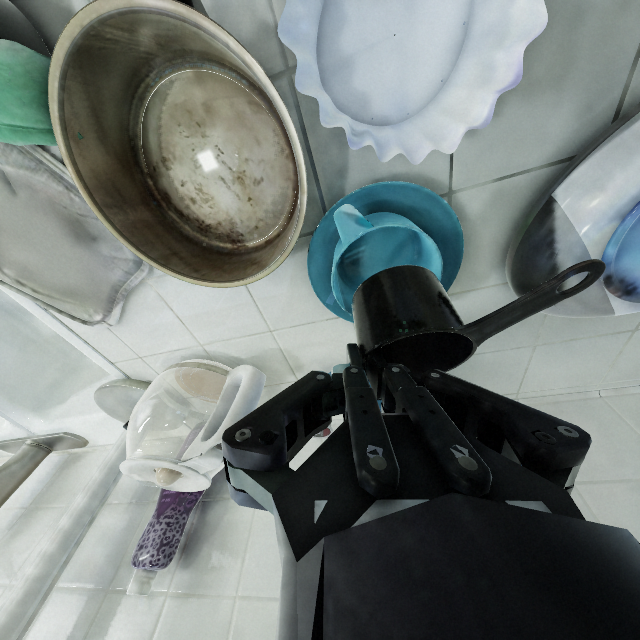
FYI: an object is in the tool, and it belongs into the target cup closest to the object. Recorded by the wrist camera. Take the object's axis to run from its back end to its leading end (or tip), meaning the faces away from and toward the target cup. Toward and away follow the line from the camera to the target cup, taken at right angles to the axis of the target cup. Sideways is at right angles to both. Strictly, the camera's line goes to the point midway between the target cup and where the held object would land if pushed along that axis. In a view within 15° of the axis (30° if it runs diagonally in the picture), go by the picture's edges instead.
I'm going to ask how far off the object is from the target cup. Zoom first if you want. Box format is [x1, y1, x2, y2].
[250, 210, 490, 450]
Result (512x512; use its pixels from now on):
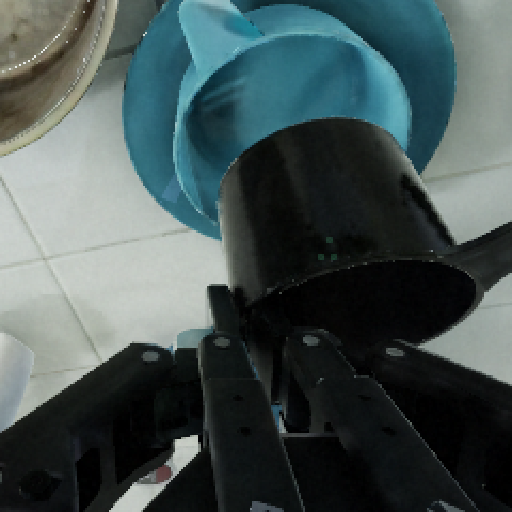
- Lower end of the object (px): (305, 183)
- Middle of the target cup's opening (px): (289, 150)
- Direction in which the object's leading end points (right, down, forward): [-0.07, -0.80, 0.59]
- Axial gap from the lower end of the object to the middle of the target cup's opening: 14.8 mm
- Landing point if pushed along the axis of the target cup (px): (298, 163)
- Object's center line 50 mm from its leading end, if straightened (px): (336, 269)
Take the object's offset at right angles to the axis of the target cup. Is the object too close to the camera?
No.
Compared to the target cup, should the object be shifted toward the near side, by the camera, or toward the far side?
Toward the near side, 7.4 mm.
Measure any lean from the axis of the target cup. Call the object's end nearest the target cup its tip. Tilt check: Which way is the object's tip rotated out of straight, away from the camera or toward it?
The tip is rotated 16° toward the camera.
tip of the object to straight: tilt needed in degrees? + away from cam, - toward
+16°
